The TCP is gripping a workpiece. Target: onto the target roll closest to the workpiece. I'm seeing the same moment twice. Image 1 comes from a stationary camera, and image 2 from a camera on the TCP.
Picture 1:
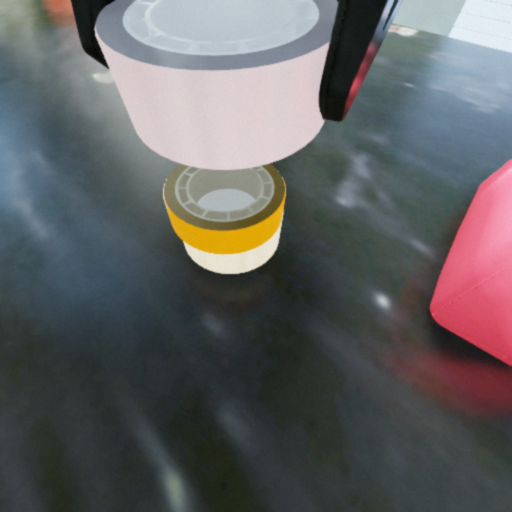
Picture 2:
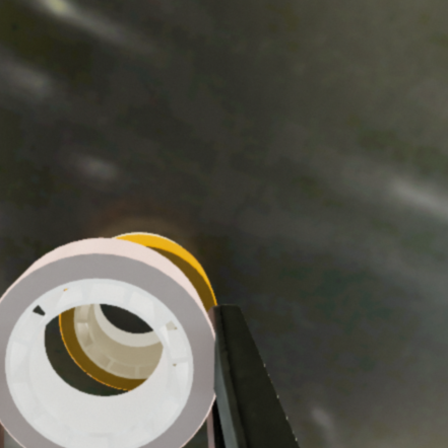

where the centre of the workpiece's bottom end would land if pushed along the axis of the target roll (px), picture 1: [234, 205]
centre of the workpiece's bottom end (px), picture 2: [103, 341]
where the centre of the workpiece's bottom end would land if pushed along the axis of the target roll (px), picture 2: [110, 294]
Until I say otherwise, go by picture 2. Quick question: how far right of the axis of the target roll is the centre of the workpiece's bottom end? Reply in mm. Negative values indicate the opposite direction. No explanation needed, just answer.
-8
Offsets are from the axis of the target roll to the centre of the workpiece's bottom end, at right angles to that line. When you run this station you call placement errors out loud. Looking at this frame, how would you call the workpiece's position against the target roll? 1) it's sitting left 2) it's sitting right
1
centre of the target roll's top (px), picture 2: [137, 321]
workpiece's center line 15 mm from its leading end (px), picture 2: [98, 366]
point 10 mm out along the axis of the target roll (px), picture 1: [223, 160]
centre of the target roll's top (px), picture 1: [225, 185]
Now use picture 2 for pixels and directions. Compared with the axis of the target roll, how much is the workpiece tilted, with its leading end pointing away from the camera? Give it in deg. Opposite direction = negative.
5
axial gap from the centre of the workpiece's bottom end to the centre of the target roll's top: 32 mm
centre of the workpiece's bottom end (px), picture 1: [230, 105]
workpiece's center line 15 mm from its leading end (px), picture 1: [223, 25]
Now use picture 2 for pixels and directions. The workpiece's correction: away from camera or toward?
Away from the camera.
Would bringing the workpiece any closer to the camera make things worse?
Yes
